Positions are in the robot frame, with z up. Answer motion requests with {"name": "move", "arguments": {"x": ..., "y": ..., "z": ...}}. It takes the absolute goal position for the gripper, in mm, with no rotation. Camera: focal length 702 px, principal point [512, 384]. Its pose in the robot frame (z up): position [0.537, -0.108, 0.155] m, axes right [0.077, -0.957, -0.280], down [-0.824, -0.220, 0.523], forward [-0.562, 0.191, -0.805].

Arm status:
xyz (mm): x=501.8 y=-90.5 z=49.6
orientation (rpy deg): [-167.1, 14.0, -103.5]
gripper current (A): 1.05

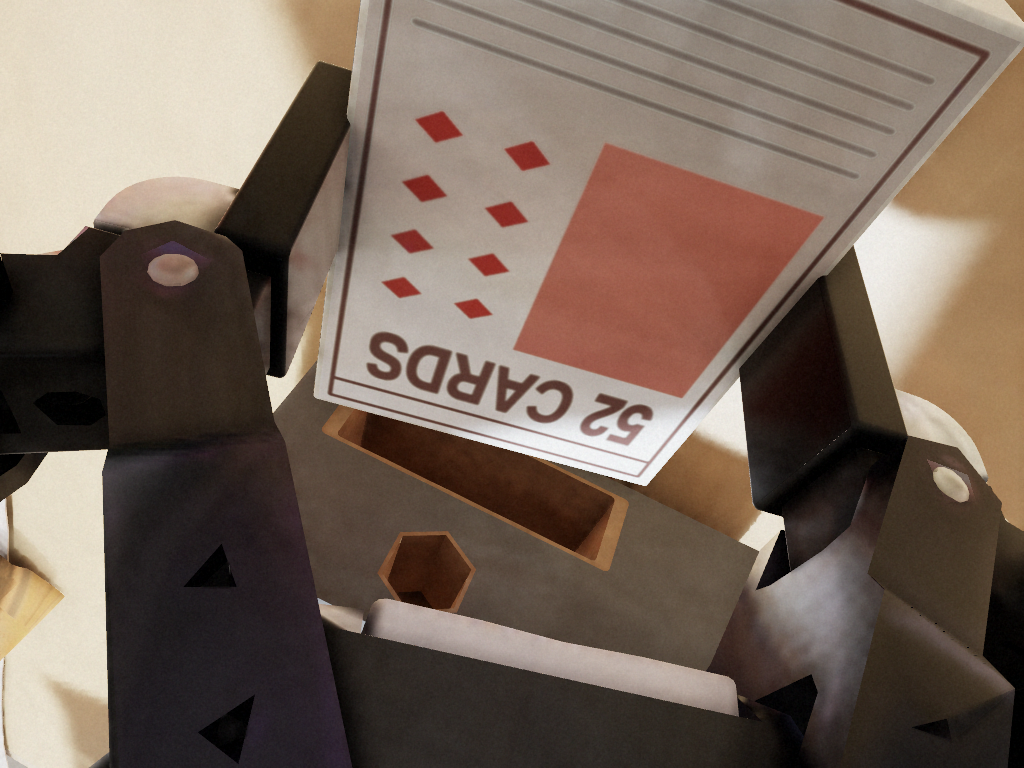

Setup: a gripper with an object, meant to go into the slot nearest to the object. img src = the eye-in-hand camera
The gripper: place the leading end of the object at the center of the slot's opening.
{"name": "move", "arguments": {"x": 472.5, "y": -84.8, "z": 34.9}}
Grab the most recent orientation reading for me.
[-167.1, 14.0, -103.5]
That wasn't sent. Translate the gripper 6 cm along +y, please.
{"name": "move", "arguments": {"x": 501.8, "y": -30.5, "z": 49.6}}
